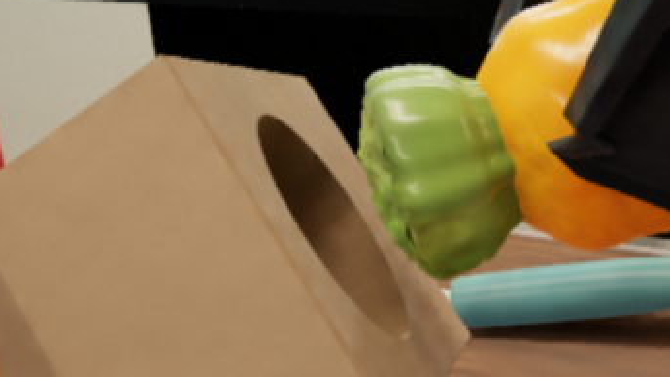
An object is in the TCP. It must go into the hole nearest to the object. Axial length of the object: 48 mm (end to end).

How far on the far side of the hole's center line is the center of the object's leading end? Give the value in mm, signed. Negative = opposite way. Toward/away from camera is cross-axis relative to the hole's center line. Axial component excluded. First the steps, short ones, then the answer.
Leading end at (366, 185), hole at (335, 224)
Gap along the axis ≈ 6.2 mm
Pushed straight in, it lands at (332, 207)
Its miss has a component of 6.2 px further from the camera
Scale that way ≈ 1.51 px/mm
Offset = 6.2 / 1.51 = 4.1 mm
=> 4.1
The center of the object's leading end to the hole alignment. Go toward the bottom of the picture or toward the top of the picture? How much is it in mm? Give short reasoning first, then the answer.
Leading end at (366, 185), hole at (335, 224)
Gap along the axis ≈ 6.2 mm
Pushed straight in, it lands at (332, 207)
Its miss has a component of 15.8 px toward the top of the picture
Scale that way ≈ 6.82 px/mm
Offset = 15.8 / 6.82 = 2.3 mm
=> 2.3 mm down
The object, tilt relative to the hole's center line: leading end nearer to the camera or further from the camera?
Nearer
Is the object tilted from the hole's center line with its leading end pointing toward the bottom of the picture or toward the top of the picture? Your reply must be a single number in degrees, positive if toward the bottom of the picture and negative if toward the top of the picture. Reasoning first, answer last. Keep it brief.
Leading end at (366, 185)
20 mm back along its center line: (498, 149)
If it were straight, that would be at (480, 110)
The difference has a component of 42.1 px toward the bottom of the picture
At about 6.94 px/mm, that's 42.1 / 6.94 = 6.1 mm
Its tail end leans asin(6.1 / 20) = 18° that way, so its leading end points toward the top of the picture
=> -18
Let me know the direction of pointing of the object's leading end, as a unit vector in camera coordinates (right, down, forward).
[-0.96, 0.27, 0.11]
